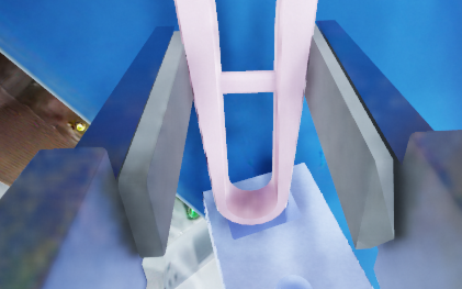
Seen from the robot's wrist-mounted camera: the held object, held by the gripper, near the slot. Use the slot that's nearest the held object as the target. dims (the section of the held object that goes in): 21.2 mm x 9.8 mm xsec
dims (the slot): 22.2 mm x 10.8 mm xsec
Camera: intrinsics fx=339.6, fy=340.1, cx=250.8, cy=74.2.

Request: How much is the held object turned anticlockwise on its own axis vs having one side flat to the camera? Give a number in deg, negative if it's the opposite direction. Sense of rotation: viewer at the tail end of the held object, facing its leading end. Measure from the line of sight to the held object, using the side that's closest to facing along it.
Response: 1.0
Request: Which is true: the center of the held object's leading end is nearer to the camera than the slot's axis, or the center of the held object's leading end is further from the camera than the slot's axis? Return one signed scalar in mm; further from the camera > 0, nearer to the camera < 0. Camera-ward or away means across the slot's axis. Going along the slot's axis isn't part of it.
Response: -4.0
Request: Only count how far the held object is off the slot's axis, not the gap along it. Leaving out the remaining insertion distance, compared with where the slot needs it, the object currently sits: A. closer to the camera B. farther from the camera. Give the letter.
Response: A
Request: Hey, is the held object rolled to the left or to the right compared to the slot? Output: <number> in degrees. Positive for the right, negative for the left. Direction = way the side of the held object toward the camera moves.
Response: -15.6
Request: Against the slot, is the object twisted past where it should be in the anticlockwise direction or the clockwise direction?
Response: clockwise
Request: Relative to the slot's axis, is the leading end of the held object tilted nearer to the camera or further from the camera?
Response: nearer
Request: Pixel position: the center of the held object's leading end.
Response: (251, 211)
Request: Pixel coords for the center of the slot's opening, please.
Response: (262, 212)
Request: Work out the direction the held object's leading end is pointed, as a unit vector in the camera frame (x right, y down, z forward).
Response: [0.02, 0.87, 0.50]
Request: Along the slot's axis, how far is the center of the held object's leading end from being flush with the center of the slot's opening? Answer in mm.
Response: 7.9 mm
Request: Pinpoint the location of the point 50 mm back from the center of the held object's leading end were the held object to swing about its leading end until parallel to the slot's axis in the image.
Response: (246, 75)
